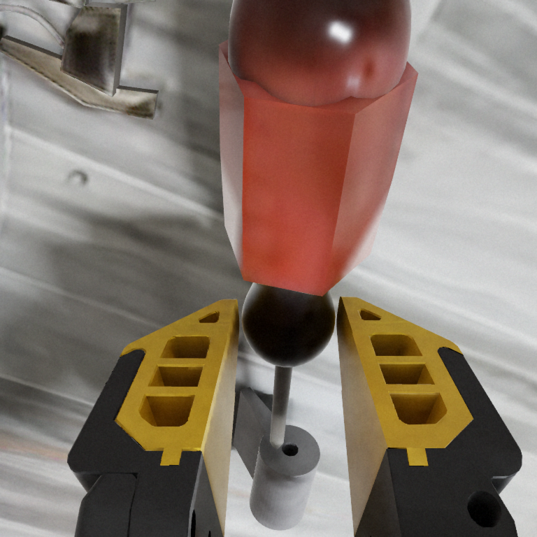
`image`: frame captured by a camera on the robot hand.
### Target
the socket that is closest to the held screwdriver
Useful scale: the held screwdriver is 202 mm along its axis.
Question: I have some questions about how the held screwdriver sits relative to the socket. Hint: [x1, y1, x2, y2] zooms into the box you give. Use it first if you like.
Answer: [240, 390, 340, 490]
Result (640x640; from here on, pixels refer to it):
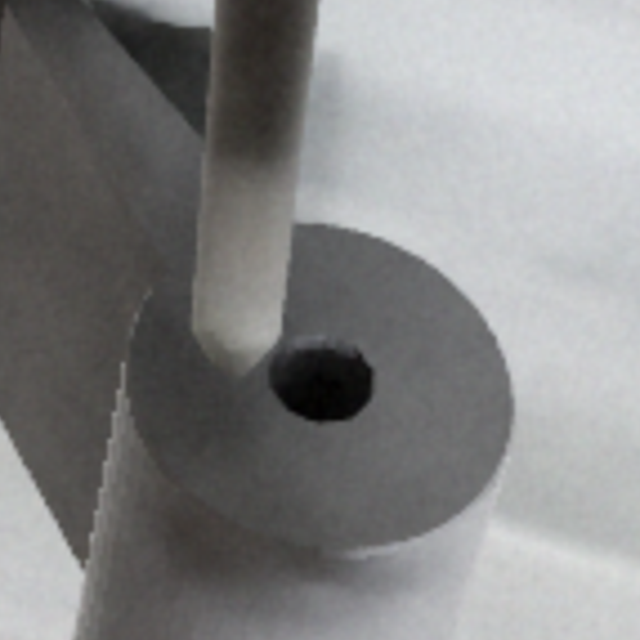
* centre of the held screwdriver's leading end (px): (232, 356)
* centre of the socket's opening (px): (321, 378)
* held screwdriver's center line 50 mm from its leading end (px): (272, 12)
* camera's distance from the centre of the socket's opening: 25.8 cm
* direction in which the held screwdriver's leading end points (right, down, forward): [-0.04, 0.66, 0.75]
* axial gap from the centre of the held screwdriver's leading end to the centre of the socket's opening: 3 mm
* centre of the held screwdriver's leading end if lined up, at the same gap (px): (327, 352)
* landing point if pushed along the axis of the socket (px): (227, 382)
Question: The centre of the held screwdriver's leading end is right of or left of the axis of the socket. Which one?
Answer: left
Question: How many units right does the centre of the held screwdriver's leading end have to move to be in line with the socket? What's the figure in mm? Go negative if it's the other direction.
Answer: 6
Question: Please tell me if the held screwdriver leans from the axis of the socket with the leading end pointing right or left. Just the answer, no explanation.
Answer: right
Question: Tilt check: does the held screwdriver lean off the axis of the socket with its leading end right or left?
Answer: right
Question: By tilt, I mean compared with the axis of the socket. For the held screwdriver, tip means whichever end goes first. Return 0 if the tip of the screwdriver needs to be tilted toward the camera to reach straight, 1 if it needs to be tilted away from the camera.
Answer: 0
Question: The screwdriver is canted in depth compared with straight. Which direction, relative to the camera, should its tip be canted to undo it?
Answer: Toward the camera
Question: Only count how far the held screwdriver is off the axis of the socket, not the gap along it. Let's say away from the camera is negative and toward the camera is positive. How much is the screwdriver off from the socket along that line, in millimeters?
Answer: +2 mm
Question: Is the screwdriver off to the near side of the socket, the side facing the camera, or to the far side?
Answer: near
